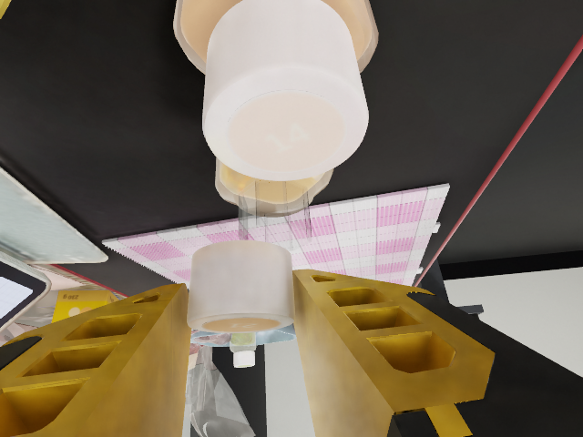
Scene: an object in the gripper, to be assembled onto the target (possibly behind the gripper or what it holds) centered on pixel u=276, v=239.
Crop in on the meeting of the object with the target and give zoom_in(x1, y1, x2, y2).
zoom_in(80, 167, 350, 437)
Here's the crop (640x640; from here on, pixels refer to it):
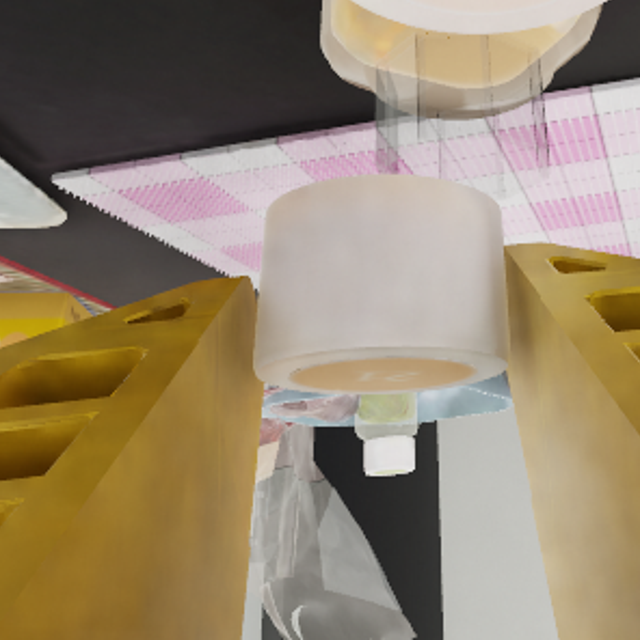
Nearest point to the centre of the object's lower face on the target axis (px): (468, 217)
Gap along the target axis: 6.2 mm
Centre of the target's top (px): (465, 172)

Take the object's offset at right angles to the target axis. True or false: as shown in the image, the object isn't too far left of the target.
False

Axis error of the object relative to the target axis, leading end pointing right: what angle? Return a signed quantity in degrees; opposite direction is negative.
1

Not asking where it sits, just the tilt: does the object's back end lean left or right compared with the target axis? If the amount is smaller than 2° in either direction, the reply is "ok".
ok
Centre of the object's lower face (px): (386, 217)
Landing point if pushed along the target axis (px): (385, 171)
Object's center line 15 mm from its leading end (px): (384, 341)
